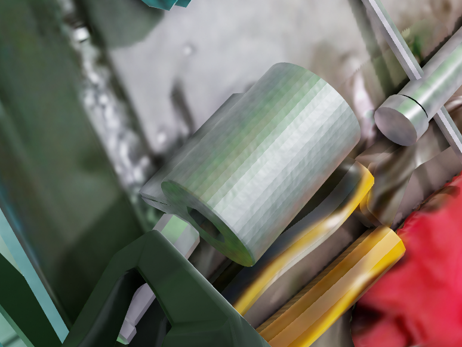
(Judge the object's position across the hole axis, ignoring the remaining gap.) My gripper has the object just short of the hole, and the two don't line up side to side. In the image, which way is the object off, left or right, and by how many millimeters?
Left, 4.3 mm
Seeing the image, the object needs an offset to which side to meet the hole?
The right
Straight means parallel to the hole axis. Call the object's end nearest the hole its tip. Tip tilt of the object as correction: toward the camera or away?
As correction, the tip should be tilted 6° toward the camera.
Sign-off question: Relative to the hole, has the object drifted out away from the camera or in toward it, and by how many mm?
In toward the camera, 4.2 mm
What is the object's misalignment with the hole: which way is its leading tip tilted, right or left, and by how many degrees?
Left, 7 degrees
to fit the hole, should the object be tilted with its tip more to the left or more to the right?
right
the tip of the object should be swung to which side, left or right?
right
